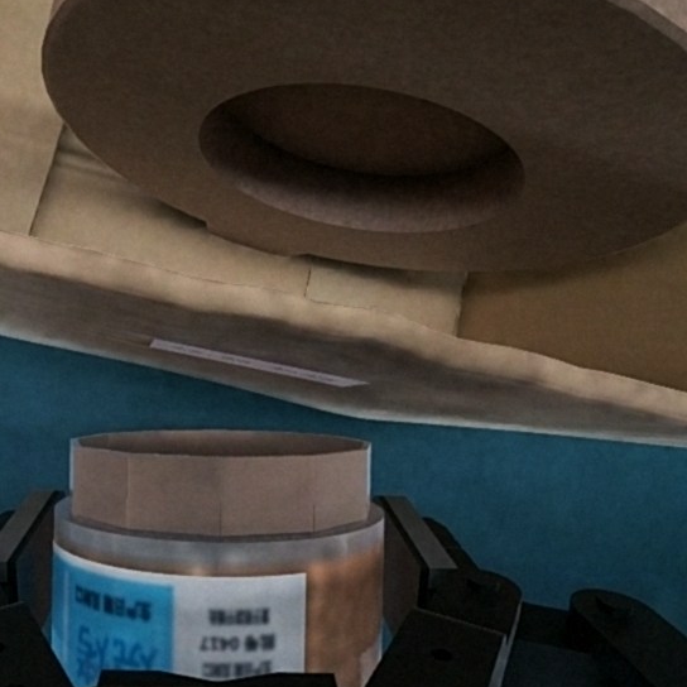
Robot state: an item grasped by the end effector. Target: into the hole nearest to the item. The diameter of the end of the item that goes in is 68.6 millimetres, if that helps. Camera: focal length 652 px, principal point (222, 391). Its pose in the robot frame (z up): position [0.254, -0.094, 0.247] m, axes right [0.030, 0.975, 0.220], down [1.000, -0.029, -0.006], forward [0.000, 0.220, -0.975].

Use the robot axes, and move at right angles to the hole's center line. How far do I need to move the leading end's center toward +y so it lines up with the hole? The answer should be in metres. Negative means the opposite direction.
0.0147
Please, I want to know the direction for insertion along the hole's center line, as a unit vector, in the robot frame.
[-0.97, 0.25, 0.00]
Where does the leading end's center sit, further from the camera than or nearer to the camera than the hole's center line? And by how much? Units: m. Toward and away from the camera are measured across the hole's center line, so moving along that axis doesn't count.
nearer, 0.0009 m
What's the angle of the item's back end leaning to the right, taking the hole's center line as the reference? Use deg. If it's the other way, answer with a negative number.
11.4
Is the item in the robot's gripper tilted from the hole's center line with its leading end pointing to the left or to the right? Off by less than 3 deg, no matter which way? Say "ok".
left
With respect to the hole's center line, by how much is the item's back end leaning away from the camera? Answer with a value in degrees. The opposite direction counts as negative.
4.7
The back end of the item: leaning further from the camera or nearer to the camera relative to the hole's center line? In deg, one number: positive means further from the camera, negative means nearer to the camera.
4.7
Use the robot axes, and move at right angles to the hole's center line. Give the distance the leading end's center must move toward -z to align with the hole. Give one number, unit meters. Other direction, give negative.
-0.0035
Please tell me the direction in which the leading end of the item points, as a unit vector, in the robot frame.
[-1.00, 0.04, 0.02]
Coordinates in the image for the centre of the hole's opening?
(353, 173)
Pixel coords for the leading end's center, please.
(220, 439)
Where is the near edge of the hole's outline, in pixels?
(383, 89)
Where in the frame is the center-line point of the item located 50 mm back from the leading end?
(216, 672)
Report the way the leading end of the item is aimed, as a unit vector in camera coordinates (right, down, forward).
[0.02, -1.00, -0.01]
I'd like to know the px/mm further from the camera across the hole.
2.0
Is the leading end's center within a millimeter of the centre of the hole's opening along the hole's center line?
no
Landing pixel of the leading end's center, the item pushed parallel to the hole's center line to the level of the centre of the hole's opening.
(283, 158)
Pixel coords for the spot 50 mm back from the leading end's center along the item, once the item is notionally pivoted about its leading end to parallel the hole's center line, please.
(168, 672)
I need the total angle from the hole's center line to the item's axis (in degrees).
12.3 deg
